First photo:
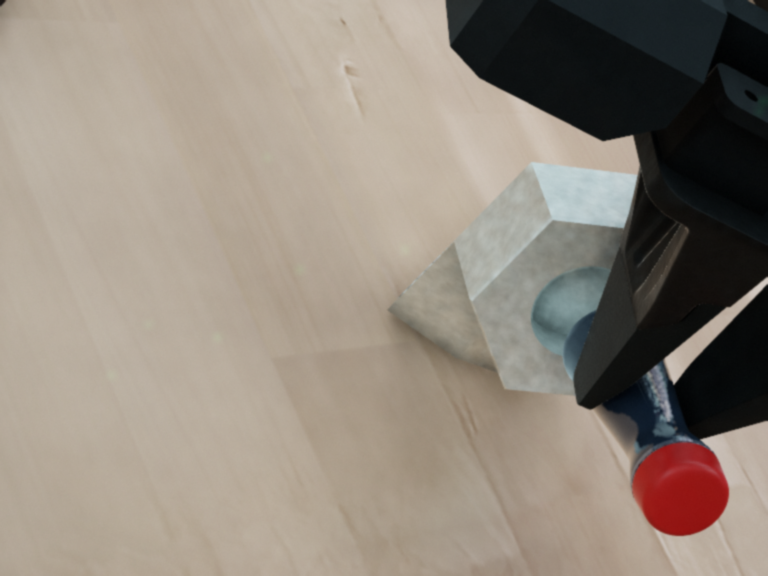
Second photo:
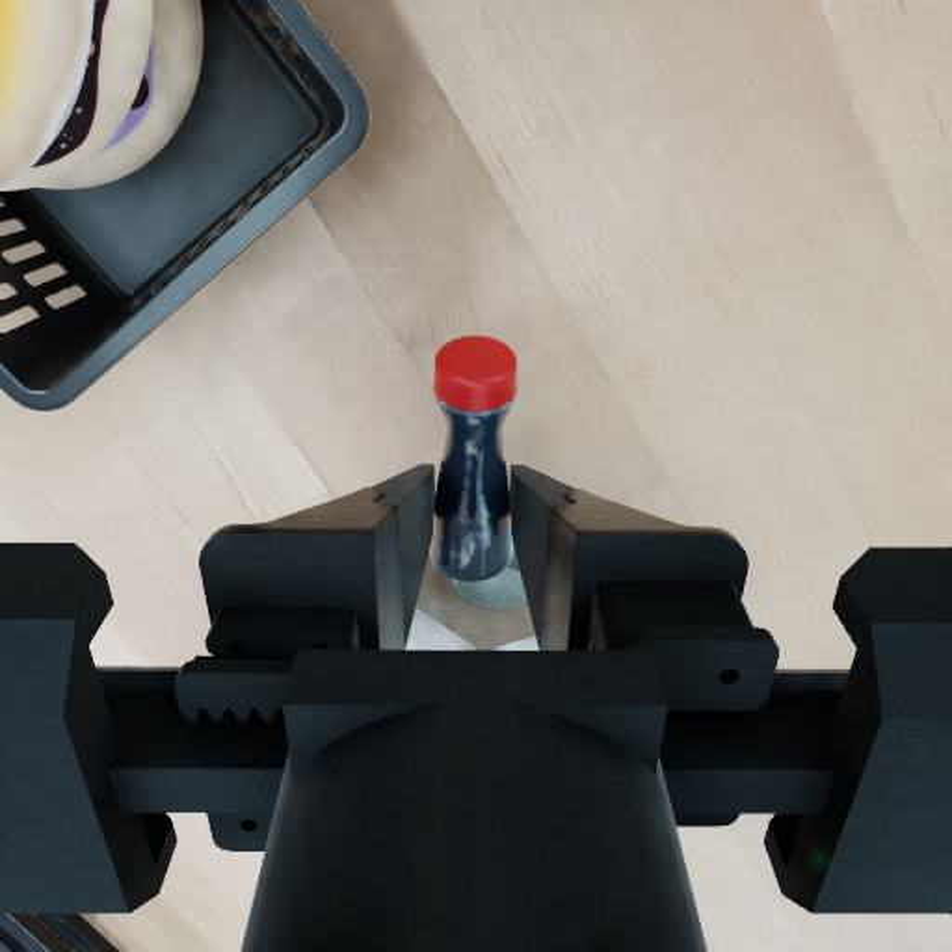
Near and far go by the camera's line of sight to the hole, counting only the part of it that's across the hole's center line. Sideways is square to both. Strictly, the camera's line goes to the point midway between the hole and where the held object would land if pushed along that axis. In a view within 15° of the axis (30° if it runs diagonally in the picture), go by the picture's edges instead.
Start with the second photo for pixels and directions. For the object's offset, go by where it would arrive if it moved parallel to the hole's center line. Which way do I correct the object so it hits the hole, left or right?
right
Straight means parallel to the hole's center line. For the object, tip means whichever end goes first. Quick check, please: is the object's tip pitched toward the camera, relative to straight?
No
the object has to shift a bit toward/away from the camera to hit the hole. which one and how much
toward, 2.5 mm
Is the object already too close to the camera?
No
